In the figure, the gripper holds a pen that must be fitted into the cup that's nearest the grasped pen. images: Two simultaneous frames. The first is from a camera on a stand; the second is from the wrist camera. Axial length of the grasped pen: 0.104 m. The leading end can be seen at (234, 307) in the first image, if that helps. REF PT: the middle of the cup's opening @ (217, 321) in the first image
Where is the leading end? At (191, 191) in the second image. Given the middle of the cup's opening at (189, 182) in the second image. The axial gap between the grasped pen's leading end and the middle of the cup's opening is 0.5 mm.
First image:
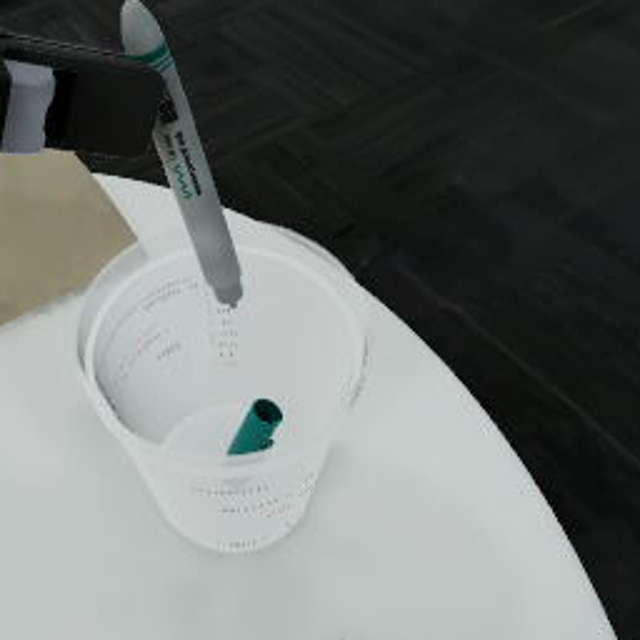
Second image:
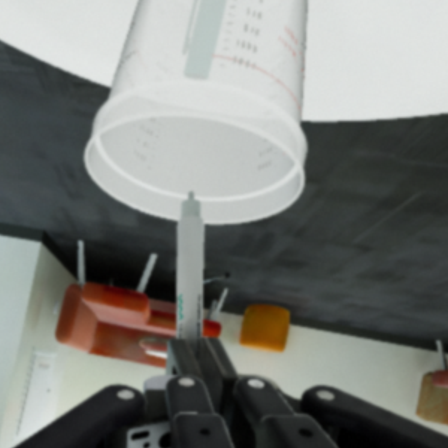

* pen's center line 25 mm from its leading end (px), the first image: (215, 252)
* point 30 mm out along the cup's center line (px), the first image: (211, 257)
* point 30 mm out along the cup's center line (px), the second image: (177, 248)
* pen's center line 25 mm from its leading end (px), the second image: (190, 242)
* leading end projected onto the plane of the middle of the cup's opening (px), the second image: (191, 190)
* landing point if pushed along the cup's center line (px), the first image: (234, 308)

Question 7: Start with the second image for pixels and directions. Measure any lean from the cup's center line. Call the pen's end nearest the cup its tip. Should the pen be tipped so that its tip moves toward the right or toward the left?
Its tip should move toward the right.

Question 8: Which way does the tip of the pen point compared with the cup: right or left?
Left

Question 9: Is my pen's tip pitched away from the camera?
Yes.

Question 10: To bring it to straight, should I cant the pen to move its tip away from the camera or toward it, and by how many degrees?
Tip toward the camera, 7°

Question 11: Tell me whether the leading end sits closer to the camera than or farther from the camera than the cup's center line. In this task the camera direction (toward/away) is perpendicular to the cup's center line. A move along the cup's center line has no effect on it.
farther

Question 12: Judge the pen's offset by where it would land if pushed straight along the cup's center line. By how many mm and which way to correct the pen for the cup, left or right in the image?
1 mm left

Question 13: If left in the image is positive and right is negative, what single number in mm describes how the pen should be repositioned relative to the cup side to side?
+1 mm

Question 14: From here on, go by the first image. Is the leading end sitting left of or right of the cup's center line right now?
right
